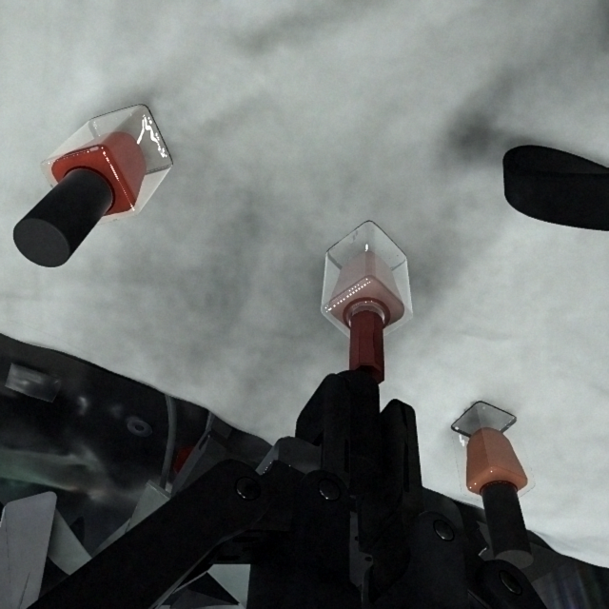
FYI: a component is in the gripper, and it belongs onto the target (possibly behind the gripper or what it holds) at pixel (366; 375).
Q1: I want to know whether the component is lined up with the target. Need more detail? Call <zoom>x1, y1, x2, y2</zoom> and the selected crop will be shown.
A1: <zoom>280, 290, 510, 520</zoom>
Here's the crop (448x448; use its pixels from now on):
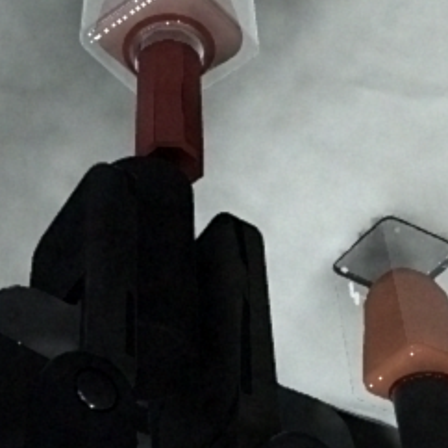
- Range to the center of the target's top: 18.7 cm
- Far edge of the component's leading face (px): (142, 230)
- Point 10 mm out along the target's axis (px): (169, 208)
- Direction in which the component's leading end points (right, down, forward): [0.09, -0.55, 0.83]

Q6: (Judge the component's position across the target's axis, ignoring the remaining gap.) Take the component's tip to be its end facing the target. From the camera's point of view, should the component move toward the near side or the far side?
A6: Toward the far side.

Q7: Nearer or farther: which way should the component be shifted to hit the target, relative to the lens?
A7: Farther

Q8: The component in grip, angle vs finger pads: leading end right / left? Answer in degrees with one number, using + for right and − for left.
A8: 0.7
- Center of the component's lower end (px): (142, 193)
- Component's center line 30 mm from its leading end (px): (139, 337)
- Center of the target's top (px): (169, 166)

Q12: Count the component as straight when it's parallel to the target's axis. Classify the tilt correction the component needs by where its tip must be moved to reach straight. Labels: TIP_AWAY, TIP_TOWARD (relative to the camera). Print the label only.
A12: TIP_TOWARD

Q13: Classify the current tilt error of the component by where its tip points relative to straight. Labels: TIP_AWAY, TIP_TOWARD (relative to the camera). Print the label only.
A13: TIP_AWAY
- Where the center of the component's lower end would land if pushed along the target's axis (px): (143, 152)
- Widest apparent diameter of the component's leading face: 102 px
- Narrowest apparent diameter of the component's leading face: 76 px
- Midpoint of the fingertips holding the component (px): (144, 238)
